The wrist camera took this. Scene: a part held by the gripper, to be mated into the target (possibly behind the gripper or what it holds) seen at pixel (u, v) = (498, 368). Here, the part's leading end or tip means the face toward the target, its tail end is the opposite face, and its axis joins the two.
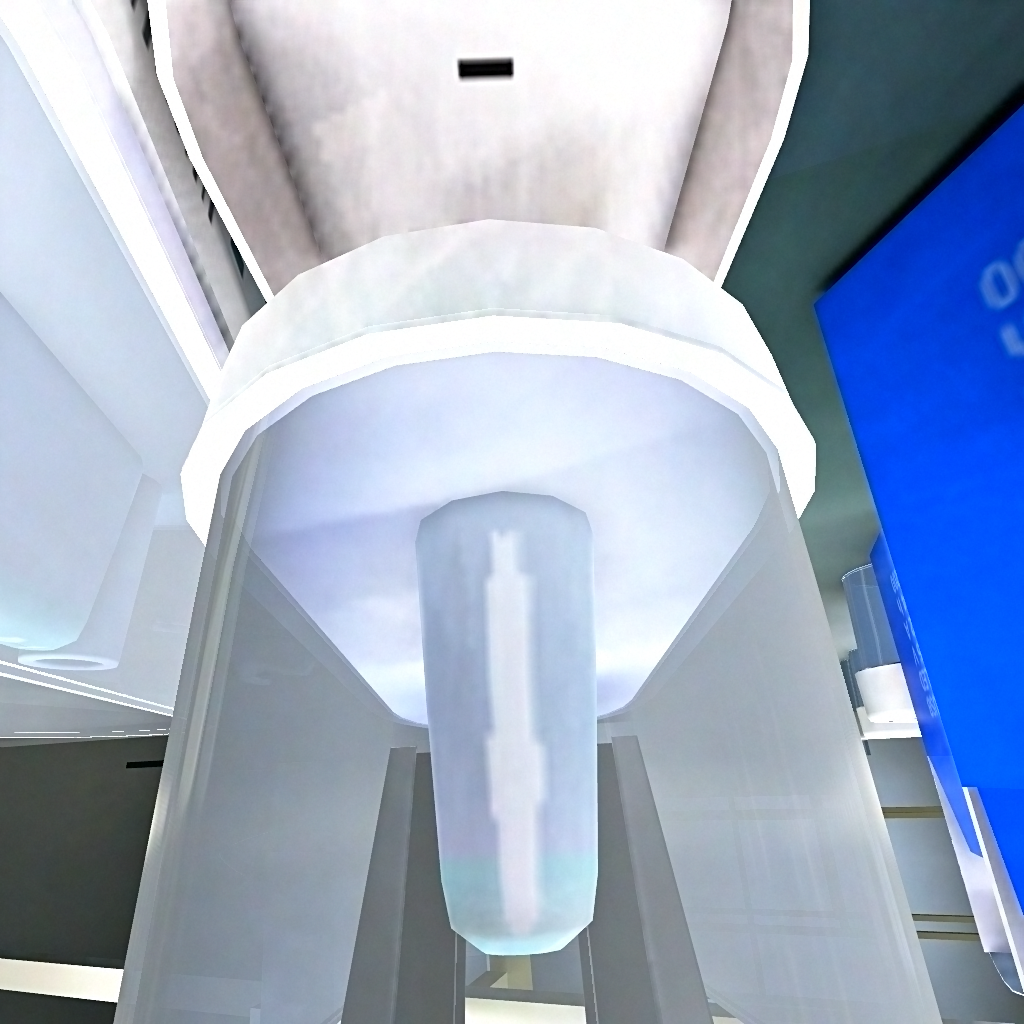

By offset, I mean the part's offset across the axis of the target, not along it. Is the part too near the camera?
No
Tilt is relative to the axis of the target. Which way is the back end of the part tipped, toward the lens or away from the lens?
Toward the lens
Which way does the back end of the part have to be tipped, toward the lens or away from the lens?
Away from the lens
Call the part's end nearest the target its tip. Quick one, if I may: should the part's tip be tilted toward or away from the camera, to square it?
Toward
